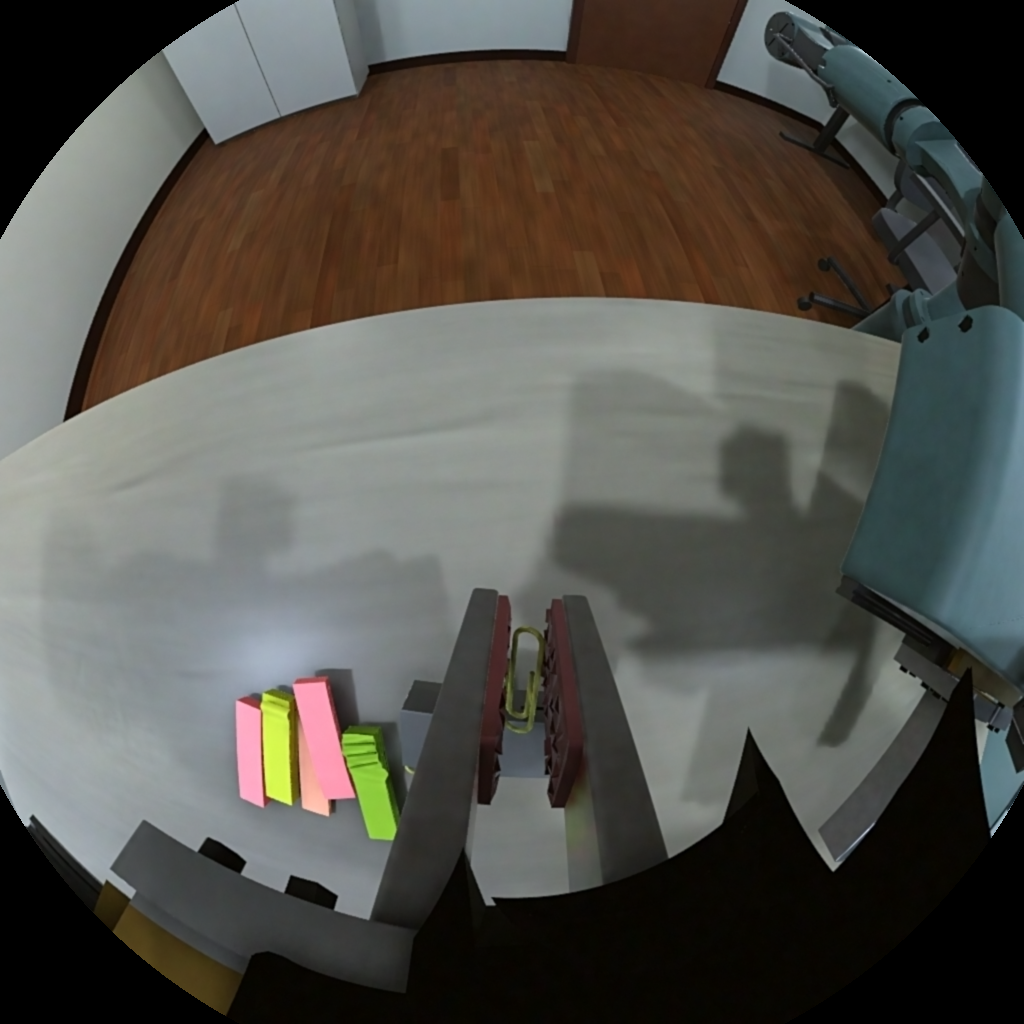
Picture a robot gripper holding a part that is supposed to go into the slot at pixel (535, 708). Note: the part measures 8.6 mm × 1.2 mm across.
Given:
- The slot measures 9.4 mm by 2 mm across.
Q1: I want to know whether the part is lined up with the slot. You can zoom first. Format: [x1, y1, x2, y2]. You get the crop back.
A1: [430, 630, 640, 840]
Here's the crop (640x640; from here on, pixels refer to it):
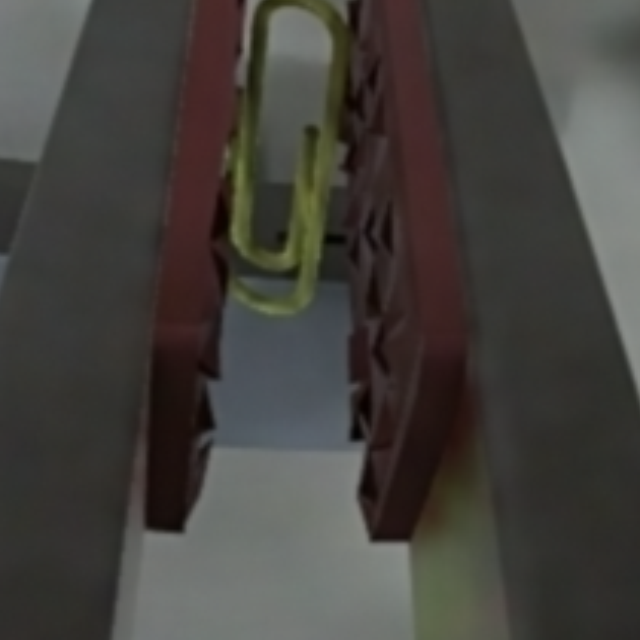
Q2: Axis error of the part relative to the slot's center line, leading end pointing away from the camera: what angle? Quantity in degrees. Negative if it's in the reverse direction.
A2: 14
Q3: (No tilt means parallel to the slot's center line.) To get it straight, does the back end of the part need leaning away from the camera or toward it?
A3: Away from the camera
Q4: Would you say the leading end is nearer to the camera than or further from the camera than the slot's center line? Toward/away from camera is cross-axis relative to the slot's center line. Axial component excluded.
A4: Nearer
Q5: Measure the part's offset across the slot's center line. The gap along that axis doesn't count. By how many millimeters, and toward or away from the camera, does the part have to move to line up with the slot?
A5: 16 mm away from the camera.
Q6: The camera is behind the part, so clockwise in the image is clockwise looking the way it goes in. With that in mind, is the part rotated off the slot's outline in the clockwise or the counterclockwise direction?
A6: It's rotated off in the clockwise direction.
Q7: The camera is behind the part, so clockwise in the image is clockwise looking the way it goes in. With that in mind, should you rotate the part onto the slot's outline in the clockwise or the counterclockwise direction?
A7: Rotate it in the counterclockwise direction.
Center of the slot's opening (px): [321, 239]
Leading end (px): [259, 307]
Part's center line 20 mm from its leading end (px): [280, 133]
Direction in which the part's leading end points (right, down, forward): [-0.07, 0.94, 0.32]
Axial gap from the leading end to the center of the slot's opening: 3 mm
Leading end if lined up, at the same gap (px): [324, 216]
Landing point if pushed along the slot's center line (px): [256, 331]
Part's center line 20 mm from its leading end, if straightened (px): [282, 96]
